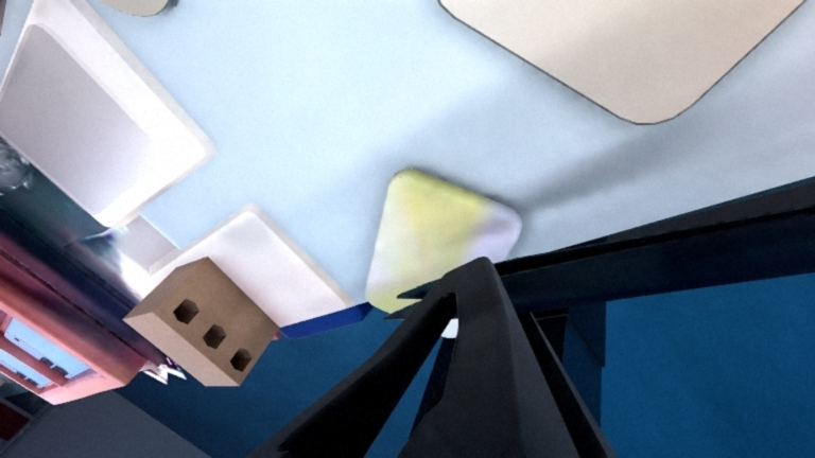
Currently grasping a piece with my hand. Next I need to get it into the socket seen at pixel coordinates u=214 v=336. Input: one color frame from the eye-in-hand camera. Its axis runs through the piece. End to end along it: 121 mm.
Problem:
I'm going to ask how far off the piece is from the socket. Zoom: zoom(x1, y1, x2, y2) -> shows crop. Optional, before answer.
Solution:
zoom(40, 8, 490, 458)
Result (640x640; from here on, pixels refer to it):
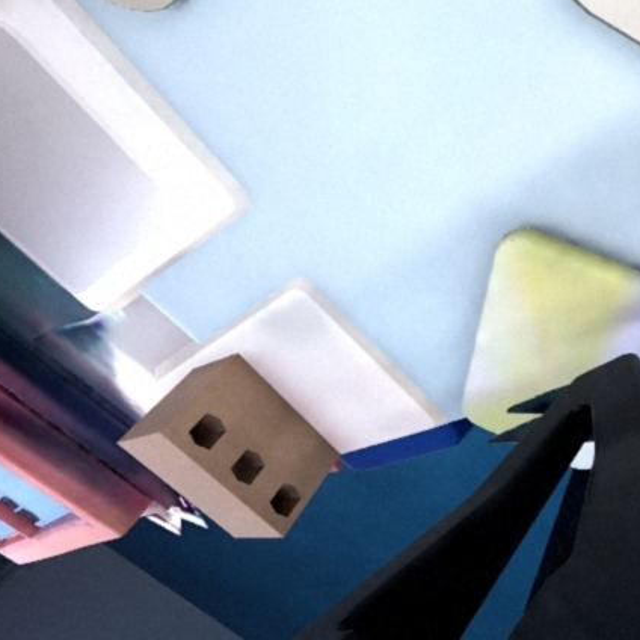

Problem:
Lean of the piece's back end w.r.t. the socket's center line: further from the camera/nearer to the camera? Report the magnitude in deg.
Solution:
Nearer, 12°

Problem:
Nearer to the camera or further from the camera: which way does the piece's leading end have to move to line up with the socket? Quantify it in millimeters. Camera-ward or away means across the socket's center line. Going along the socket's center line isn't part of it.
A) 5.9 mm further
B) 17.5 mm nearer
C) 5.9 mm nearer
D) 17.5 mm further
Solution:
D
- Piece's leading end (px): (499, 425)
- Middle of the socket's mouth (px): (248, 467)
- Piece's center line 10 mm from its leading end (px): (525, 421)
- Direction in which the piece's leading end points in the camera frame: [-0.64, 0.24, 0.73]
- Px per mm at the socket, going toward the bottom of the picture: 2.5
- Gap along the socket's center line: 151.8 mm
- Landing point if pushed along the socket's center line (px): (204, 468)
